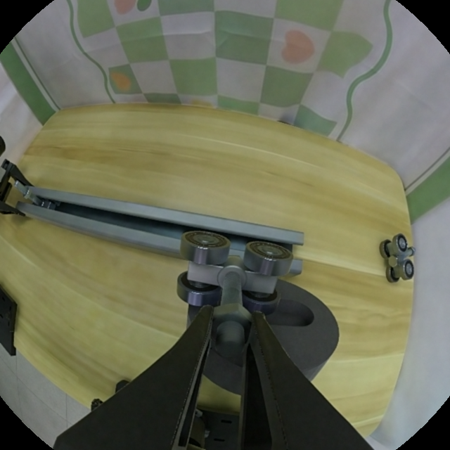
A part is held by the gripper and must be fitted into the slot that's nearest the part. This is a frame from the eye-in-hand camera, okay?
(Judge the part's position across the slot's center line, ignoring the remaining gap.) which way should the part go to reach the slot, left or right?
right
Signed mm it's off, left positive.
34.0 mm
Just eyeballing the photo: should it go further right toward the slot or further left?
It should go further right.
